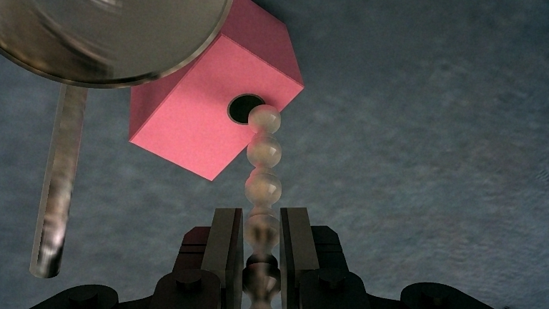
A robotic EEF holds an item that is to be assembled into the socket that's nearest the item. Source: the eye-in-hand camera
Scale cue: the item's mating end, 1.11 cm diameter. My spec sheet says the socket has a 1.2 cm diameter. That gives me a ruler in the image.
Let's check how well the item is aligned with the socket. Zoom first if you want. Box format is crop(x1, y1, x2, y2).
crop(170, 60, 330, 220)
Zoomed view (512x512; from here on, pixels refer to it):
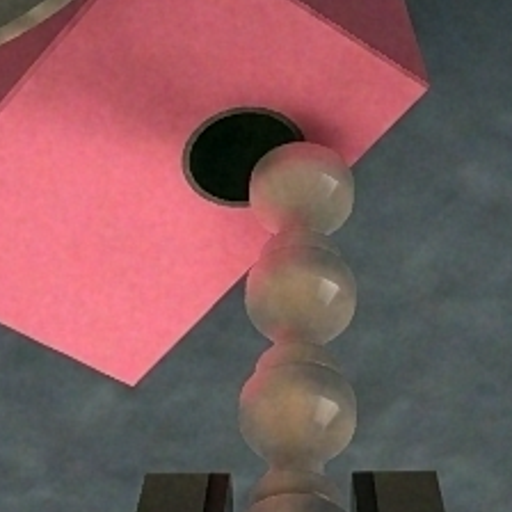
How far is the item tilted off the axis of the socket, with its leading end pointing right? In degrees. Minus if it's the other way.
8.4
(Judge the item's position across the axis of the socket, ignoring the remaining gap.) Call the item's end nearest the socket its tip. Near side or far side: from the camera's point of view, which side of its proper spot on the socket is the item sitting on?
Far side
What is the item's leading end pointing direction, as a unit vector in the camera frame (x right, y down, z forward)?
[0.00, -0.69, 0.72]
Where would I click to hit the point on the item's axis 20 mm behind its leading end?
(299, 309)
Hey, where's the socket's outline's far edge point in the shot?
(253, 200)
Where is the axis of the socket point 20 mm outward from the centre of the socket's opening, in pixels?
(266, 281)
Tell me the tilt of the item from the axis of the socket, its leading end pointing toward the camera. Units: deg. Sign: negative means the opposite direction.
0.1
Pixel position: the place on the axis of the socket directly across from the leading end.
(248, 179)
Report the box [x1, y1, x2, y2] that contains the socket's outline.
[188, 112, 299, 201]
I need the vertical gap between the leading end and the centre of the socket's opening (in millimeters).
3.6
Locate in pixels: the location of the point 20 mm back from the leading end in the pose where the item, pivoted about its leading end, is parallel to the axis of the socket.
(328, 304)
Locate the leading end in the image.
(302, 178)
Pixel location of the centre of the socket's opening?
(244, 158)
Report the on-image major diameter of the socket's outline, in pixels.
112
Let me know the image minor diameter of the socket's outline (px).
88
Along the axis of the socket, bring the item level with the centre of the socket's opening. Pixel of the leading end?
(297, 157)
